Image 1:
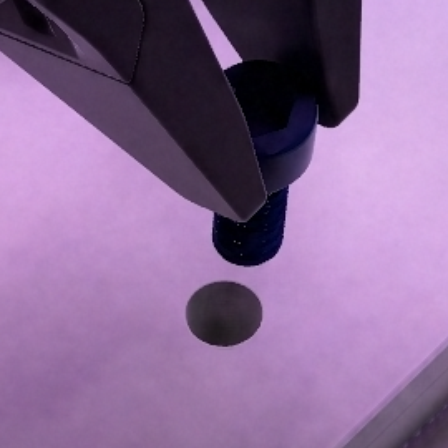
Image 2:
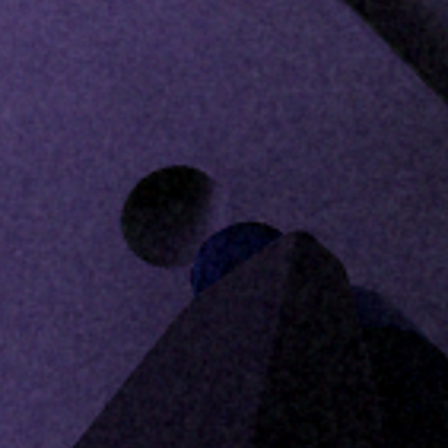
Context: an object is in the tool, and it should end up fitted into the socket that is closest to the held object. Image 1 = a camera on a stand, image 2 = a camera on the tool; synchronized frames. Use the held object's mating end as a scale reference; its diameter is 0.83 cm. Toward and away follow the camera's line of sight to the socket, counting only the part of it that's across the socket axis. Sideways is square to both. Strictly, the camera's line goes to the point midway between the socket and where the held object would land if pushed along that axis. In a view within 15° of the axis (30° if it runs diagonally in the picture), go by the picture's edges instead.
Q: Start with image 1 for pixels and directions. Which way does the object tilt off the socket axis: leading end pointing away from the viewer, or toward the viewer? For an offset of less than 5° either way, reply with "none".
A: none
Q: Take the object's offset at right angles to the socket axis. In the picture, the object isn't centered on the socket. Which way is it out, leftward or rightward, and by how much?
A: Rightward, 2.9 mm
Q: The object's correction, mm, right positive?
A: -2.9 mm
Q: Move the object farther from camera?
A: Yes
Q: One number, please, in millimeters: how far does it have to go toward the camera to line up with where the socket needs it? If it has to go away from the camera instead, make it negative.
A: -1.5 mm
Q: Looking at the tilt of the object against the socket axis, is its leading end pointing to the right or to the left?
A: left
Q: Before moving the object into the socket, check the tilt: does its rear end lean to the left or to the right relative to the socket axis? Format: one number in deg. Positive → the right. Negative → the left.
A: 4.3
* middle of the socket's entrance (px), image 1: [223, 313]
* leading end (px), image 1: [247, 237]
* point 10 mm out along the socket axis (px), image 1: [222, 266]
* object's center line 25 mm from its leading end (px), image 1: [262, 123]
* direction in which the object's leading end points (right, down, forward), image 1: [-0.08, 0.49, 0.87]
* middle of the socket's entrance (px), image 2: [176, 218]
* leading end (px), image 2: [242, 270]
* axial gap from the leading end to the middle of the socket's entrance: 18.3 mm
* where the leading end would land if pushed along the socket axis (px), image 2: [195, 185]
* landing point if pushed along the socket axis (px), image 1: [248, 323]
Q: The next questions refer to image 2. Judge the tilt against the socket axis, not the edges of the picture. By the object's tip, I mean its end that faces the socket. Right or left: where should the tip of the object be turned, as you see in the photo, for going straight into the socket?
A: right
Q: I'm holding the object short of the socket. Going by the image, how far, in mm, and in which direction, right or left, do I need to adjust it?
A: 2.7 mm, left
